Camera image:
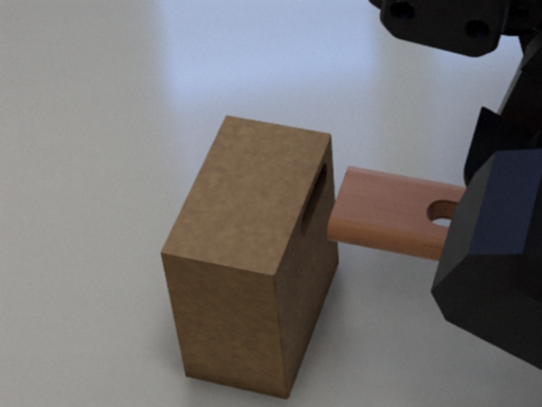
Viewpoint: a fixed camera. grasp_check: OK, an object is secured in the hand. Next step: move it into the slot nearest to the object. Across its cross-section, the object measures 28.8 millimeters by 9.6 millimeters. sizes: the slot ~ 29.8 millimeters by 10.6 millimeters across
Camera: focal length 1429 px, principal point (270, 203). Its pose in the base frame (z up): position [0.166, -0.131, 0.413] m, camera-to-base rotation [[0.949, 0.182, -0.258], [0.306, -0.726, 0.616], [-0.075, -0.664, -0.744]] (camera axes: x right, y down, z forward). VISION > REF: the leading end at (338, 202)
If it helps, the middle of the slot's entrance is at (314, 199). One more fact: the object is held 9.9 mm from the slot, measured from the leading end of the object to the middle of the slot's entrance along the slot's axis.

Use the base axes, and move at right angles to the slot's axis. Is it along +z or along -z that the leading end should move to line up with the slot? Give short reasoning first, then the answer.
Move toward the bottom of the picture ≈ 0.5 mm, along [0.00, -0.76, -0.64]
Move to the far side ≈ 6.5 mm, along [0.00, 0.64, -0.76]
z: 0.5 × -0.64 + 6.5 × -0.76 = -5.3 mm
So: -z
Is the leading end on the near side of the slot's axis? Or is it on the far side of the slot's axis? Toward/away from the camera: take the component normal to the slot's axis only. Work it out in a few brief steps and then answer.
Leading end at (338, 202), slot at (314, 199)
Gap along the axis ≈ 9.9 mm
Pushed straight in, it lands at (310, 197)
Its miss has a component of 4.5 px to the near side
Scale that way ≈ 0.7 px/mm
Offset = 4.5 / 0.7 = 6.4 mm
So: Near side
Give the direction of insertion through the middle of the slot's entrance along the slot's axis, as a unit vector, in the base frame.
[-1.00, 0.00, 0.00]
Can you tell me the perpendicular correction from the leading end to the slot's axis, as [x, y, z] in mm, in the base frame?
[0.0, 3.8, -5.3]
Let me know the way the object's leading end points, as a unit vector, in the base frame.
[-1.00, -0.01, 0.01]
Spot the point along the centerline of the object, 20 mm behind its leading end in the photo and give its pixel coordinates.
(398, 213)
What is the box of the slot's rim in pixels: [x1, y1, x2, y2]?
[300, 162, 326, 237]
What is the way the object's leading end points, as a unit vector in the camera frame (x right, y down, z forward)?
[-0.95, -0.18, 0.25]
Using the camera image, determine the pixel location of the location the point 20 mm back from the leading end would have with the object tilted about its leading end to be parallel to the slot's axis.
(398, 213)
